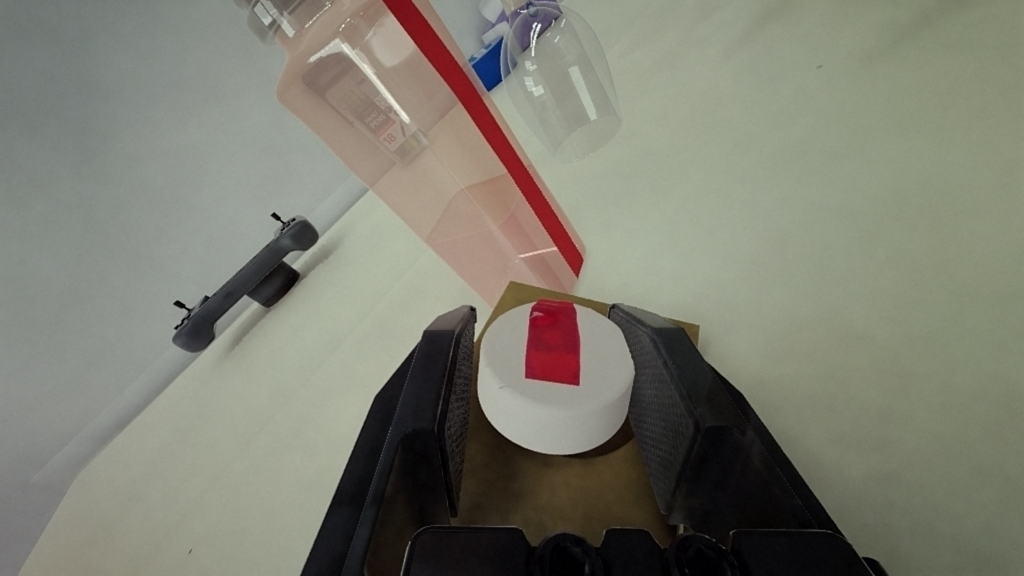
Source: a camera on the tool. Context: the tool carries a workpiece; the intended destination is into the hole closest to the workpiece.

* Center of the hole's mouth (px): (574, 381)
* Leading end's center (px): (552, 384)
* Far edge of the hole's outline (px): (574, 323)
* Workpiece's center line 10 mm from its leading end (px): (555, 358)
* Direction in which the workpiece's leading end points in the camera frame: [-0.01, 0.81, 0.58]
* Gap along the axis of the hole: 4.4 mm
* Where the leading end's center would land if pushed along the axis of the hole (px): (552, 392)
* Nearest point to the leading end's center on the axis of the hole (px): (575, 373)
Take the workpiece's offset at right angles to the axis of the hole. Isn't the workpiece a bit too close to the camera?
Yes
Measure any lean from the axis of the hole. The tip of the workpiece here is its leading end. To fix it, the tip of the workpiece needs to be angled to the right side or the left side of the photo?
It needs to be angled to the right side.
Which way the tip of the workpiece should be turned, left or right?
It should be turned to the right.
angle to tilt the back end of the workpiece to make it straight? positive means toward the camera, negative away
+12°
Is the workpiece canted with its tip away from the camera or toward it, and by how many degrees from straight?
Tip toward the camera, 12°
